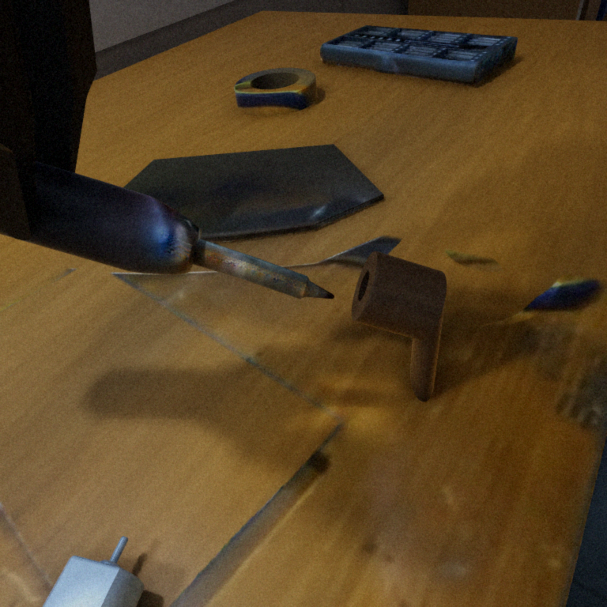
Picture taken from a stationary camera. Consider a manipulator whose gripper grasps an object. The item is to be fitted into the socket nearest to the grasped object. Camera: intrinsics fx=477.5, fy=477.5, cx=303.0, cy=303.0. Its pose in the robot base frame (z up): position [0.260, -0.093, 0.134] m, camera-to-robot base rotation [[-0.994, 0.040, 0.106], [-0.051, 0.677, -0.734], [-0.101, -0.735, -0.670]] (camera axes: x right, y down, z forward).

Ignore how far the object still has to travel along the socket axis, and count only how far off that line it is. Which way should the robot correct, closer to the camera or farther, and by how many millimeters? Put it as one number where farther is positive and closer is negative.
+7.0 mm
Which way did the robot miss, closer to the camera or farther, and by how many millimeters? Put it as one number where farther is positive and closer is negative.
-7.0 mm
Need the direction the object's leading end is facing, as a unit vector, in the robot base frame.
[-0.93, 0.06, -0.37]
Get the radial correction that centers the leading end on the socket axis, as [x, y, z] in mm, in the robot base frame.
[-0.5, -8.8, -0.3]
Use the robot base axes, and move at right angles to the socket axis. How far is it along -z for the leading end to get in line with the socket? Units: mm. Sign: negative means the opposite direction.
0.3
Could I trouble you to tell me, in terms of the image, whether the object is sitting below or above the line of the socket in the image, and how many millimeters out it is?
Below, 5.5 mm
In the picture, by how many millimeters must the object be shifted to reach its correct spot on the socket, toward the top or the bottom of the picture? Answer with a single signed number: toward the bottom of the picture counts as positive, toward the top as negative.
-5.5 mm
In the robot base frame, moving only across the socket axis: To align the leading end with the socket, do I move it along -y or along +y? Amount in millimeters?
-y, 8.8 mm
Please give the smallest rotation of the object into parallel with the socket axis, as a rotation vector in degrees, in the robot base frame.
[0, 0, 0]
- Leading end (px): [334, 297]
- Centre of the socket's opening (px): [363, 286]
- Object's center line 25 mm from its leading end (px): [248, 271]
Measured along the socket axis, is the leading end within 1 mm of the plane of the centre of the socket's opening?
No
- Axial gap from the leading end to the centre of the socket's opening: 8.6 mm
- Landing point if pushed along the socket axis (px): [363, 305]
